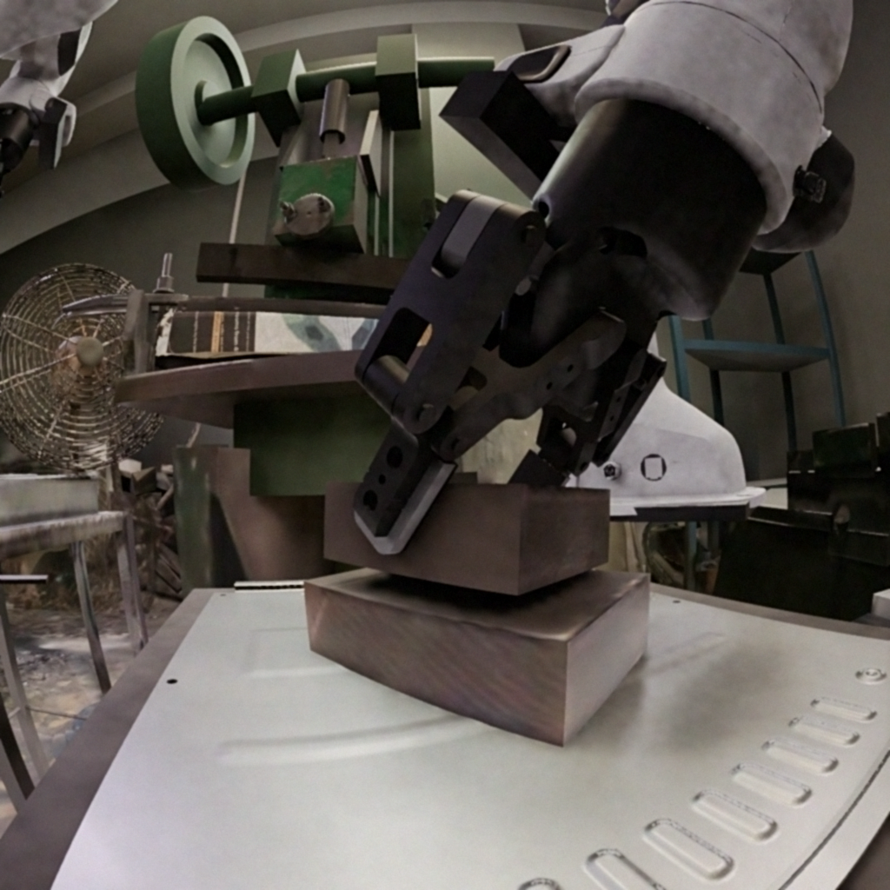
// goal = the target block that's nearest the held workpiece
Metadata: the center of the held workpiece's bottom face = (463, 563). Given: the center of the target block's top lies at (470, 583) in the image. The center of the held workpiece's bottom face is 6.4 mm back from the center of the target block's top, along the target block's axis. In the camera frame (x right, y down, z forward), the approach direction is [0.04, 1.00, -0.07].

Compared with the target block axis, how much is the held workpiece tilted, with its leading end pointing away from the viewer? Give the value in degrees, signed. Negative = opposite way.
-3
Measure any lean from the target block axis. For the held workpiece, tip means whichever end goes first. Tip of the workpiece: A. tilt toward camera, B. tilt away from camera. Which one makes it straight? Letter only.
B
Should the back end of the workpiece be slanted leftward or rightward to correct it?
It should be slanted leftward.
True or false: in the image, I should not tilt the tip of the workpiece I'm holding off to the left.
True
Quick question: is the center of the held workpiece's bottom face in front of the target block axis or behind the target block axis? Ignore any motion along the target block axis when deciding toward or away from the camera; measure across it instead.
behind
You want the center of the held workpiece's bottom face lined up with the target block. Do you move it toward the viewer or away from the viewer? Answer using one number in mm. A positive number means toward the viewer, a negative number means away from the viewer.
6.9
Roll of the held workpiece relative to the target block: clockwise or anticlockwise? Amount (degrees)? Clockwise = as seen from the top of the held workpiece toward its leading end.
anticlockwise, 1 degree
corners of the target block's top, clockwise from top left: (299, 579), (426, 554), (652, 571), (567, 643)
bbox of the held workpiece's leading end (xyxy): [332, 545, 605, 594]
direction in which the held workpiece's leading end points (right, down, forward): [-0.03, 0.99, -0.11]
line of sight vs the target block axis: 76 degrees
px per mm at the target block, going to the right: 2.7
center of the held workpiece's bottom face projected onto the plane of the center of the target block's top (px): (464, 579)
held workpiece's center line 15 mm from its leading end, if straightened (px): (462, 525)
